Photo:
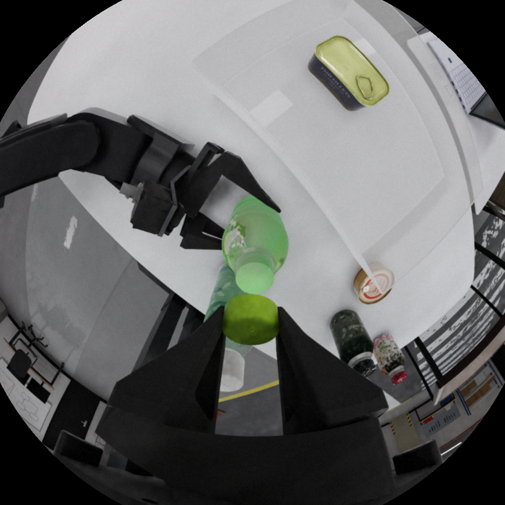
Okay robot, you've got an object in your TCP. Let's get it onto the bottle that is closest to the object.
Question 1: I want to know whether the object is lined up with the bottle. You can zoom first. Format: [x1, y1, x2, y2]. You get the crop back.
[190, 230, 290, 330]
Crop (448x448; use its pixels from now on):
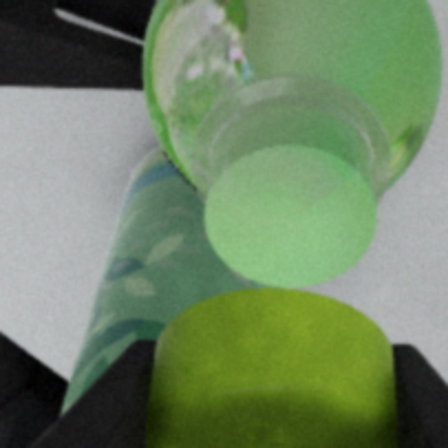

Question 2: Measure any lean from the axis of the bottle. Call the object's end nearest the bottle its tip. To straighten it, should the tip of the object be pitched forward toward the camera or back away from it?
The tip should be pitched back away from the camera.

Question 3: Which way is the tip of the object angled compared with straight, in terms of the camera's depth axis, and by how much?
Toward the camera, 8°

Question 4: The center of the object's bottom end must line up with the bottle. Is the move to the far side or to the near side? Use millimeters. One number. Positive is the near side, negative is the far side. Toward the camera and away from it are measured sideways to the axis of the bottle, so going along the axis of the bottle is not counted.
4

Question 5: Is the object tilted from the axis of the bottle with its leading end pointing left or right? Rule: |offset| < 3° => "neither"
neither

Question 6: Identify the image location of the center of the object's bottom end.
(274, 369)

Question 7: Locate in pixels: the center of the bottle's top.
(290, 220)

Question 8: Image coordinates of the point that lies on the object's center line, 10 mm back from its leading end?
(271, 435)

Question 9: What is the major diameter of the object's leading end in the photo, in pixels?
241

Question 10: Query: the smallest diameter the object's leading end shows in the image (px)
147

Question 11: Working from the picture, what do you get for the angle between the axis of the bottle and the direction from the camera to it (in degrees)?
34

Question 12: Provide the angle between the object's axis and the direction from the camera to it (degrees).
52

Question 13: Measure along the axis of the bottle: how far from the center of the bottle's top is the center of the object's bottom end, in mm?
27 mm

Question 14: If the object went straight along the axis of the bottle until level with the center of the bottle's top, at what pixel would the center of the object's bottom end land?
(277, 244)
